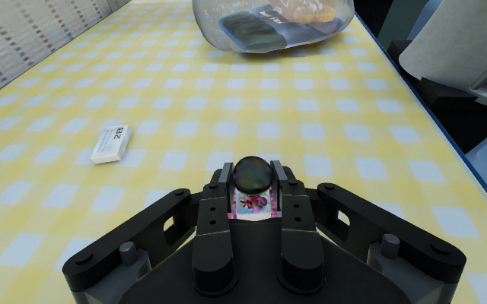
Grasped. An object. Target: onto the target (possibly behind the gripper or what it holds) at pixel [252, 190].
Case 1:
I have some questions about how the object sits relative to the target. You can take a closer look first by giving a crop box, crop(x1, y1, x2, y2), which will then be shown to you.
crop(200, 150, 310, 260)
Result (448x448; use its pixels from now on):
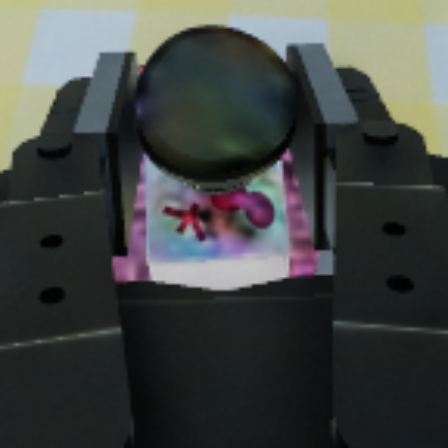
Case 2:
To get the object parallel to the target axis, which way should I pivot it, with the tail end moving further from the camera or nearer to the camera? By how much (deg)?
11 degrees further
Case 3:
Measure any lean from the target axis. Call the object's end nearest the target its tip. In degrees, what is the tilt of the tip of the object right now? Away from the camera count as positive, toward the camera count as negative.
+11°
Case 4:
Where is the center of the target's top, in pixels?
[213, 166]
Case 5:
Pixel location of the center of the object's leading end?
[213, 146]
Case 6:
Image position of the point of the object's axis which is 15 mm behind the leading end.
[212, 120]
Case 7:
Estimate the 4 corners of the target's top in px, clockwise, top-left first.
[144, 90], [272, 83], [293, 254], [145, 262]
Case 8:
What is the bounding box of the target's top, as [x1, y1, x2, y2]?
[144, 83, 293, 262]
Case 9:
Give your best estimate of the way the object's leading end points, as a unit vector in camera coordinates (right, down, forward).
[0.05, 0.48, 0.88]
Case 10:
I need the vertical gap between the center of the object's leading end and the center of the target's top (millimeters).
12.2
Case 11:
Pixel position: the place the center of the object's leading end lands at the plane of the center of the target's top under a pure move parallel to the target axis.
[214, 173]
